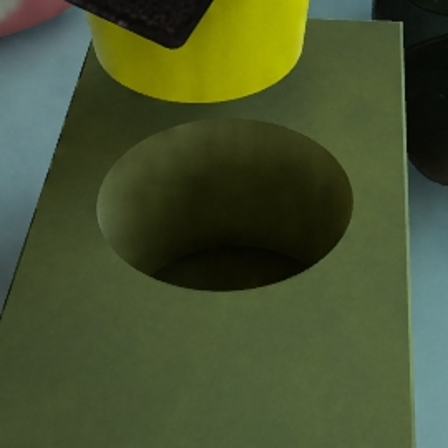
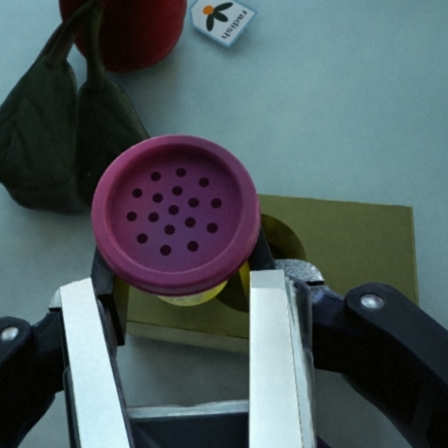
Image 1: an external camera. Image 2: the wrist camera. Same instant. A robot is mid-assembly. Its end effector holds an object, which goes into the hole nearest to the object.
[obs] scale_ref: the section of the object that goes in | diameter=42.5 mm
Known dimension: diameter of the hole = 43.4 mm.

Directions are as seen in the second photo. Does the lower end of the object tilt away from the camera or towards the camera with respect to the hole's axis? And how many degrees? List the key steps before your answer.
Lower end at (185, 259)
50 mm back along its center line: (173, 211)
If it were straight, that would be at (173, 214)
The difference has a component of 3.0 px away from the camera
At about 3.04 px/mm, that's 3.0 / 3.04 = 1.0 mm
Its back end leans asin(1.0 / 50) = 1° that way, so its lower end points towards the camera
Answer: Towards, 1°

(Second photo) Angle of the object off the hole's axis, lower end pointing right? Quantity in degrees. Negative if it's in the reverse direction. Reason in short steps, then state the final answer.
Lower end at (185, 259)
50 mm back along its center line: (173, 211)
If it were straight, that would be at (173, 214)
The difference has a component of 0.5 px right
At about 3.26 px/mm, that's 0.5 / 3.26 = 0.2 mm
Its back end leans asin(0.2 / 50) = 0° that way
Answer: 0

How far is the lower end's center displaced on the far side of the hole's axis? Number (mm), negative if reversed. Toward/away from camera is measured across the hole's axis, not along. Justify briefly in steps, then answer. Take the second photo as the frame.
The second photo: lower end at (185, 259), hole at (252, 260)
The first photo: lower end at (199, 40), hole at (226, 197)
Let g be the gap along the axis, d the offset away from the second photo's camera, and s the offset to the right in the second photo
s ≈ -26.9 mm
In the second photo it looks -5.2 mm out along the axis: 0.28 g + 0.93 d + 0.22 s = -5.2
In the first photo it looks 27.8 mm out along the axis: 0.74 g - 0.01 d - 0.67 s = 27.8
Solving: g = 13.2 mm, d = -3.2 mm
Answer: -3.2
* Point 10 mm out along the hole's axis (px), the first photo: (223, 151)
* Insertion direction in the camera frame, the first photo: [-0.02, 0.65, 0.76]
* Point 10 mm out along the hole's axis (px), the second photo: (253, 253)
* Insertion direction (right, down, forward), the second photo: [0.17, 0.42, 0.89]
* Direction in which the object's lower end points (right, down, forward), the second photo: [0.17, 0.43, 0.89]
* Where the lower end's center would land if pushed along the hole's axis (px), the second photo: (187, 268)
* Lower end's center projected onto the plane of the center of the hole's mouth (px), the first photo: (204, 102)

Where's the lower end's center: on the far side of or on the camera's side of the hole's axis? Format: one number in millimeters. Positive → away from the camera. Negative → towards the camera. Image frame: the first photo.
26.9
